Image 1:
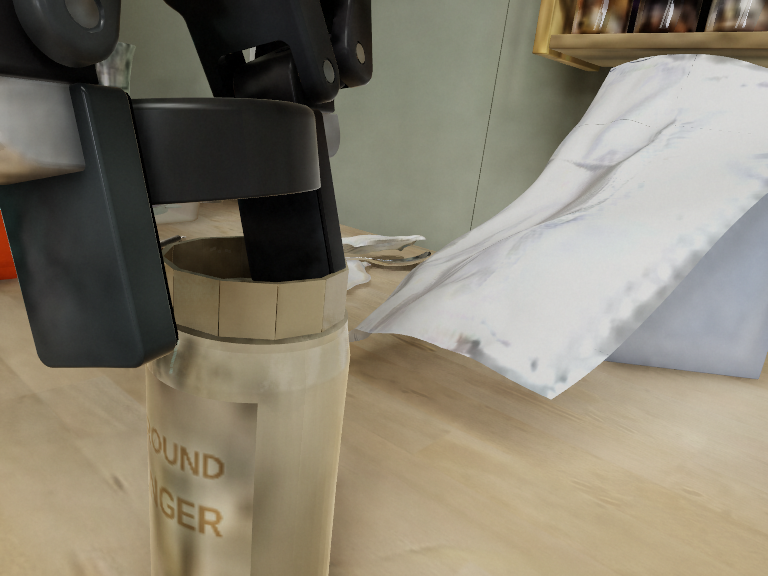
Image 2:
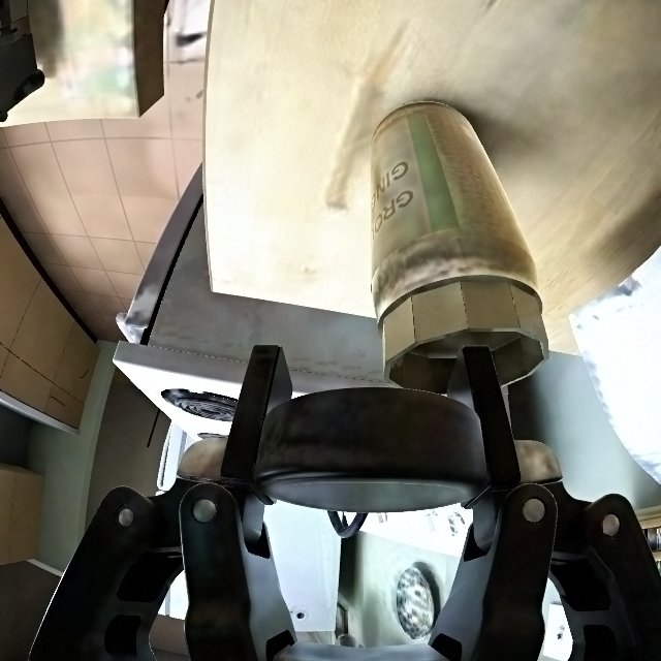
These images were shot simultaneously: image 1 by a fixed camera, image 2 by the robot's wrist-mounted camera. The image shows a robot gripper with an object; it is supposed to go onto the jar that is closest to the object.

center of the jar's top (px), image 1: (257, 256)
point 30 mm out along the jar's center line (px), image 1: (263, 122)
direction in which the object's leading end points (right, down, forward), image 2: [0.07, -0.77, 0.63]
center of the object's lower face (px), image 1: (189, 197)
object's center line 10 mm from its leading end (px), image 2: (370, 477)
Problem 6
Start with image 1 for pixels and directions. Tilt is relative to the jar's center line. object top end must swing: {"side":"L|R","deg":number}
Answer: {"side":"R","deg":9}
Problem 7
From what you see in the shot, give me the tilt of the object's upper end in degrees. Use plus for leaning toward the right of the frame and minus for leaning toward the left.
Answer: -9°
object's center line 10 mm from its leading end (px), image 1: (181, 142)
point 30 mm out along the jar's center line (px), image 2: (475, 493)
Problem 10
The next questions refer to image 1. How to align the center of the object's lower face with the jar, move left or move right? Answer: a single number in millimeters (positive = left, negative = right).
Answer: -13.7
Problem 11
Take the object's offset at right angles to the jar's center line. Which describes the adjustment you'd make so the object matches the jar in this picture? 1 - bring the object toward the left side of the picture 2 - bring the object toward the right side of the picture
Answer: 2
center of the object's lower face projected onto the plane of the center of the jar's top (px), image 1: (188, 278)
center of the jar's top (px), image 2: (467, 369)
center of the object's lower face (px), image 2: (371, 435)
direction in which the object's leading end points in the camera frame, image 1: [0.07, 0.97, 0.21]
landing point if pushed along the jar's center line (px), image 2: (372, 371)
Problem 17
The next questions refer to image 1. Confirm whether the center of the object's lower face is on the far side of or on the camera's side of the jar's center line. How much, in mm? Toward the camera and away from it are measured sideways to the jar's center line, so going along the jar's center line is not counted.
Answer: 19.3 mm to the camera's side
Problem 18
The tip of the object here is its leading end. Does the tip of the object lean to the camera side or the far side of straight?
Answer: It leans to the camera side, by 7°.
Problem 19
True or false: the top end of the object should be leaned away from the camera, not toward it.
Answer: False
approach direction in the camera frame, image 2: [0.05, -0.88, 0.48]
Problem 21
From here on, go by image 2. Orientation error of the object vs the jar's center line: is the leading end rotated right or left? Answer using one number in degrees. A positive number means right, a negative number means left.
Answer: -2
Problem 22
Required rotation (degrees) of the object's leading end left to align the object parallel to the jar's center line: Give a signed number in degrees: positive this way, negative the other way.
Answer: -2
